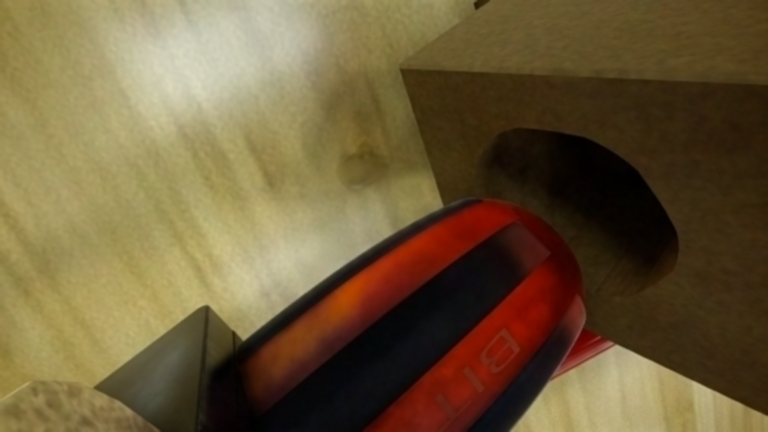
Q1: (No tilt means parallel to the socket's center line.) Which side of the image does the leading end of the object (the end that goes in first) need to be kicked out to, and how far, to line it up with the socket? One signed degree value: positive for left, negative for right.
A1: 7°
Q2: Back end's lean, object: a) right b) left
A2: b
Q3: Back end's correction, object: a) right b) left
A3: a
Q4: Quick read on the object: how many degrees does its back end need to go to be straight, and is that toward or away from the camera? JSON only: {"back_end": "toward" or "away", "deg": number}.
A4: {"back_end": "toward", "deg": 12}
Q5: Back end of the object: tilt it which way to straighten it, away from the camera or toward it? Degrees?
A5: Toward the camera, 12°
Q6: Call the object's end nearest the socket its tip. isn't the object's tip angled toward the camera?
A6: yes
